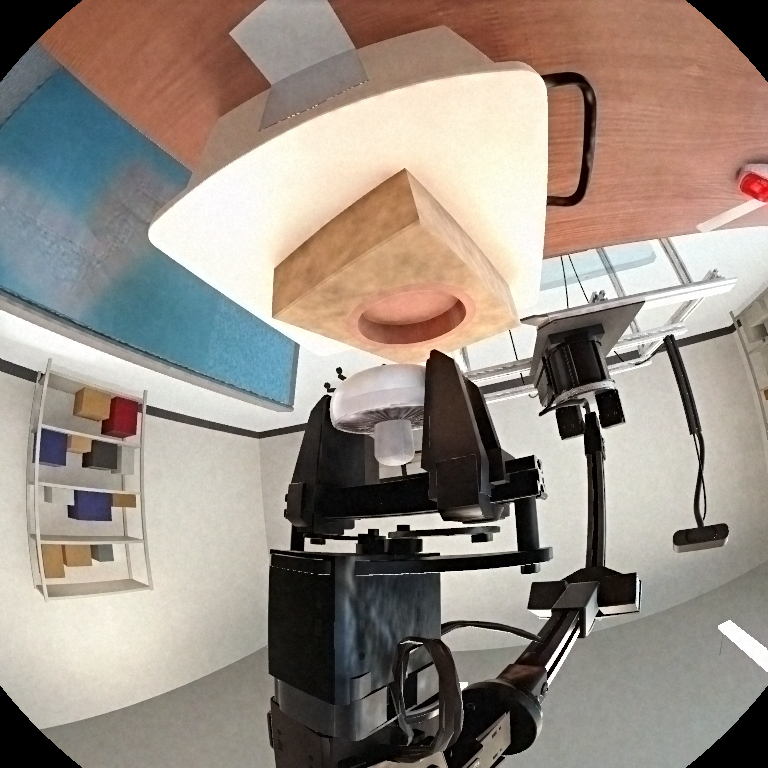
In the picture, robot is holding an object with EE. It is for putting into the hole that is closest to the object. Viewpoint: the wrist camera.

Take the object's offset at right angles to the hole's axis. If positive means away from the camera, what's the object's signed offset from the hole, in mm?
-8.4 mm
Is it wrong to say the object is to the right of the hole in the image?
Yes
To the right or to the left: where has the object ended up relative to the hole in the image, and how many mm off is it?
To the left, 12.8 mm
